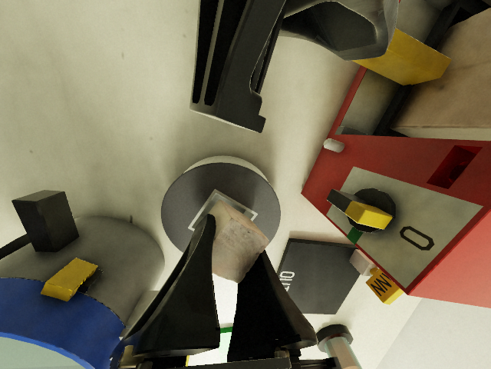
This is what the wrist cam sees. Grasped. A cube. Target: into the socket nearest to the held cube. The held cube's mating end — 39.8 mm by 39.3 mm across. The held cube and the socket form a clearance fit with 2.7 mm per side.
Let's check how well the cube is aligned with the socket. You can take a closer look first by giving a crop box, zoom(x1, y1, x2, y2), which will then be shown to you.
zoom(140, 140, 290, 290)
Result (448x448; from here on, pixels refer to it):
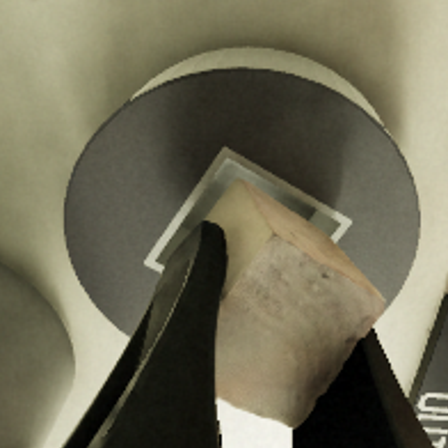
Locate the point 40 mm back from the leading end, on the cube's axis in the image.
(284, 339)
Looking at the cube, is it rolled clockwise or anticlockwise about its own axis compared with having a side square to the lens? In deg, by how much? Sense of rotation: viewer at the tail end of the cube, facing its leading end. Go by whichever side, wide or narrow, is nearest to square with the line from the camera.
Anticlockwise, 31°
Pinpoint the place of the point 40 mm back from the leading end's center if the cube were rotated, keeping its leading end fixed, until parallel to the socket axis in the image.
(234, 365)
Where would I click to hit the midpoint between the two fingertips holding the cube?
(265, 269)
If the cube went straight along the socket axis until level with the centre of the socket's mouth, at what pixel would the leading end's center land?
(248, 242)
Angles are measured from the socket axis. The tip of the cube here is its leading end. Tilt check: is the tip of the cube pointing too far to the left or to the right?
left
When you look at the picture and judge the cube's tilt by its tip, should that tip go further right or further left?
The tip should go further right.
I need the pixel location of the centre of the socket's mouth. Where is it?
(248, 242)
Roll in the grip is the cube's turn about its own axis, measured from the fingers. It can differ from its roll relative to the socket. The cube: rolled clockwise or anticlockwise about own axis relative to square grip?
Clockwise
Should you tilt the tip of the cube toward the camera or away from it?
toward
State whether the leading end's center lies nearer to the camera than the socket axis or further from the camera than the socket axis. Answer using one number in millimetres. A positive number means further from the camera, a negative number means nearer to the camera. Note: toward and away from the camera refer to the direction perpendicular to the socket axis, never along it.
-0.1
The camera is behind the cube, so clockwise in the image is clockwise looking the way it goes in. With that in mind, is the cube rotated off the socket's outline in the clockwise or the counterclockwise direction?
It's rotated off in the clockwise direction.
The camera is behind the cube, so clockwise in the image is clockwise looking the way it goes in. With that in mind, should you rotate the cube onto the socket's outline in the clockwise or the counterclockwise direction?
Rotate it in the counterclockwise direction.
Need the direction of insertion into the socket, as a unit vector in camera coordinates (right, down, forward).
[-0.08, -0.35, 0.93]
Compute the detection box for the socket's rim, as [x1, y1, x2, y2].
[154, 156, 342, 316]
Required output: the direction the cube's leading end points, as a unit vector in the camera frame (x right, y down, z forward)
[-0.36, -0.21, 0.91]
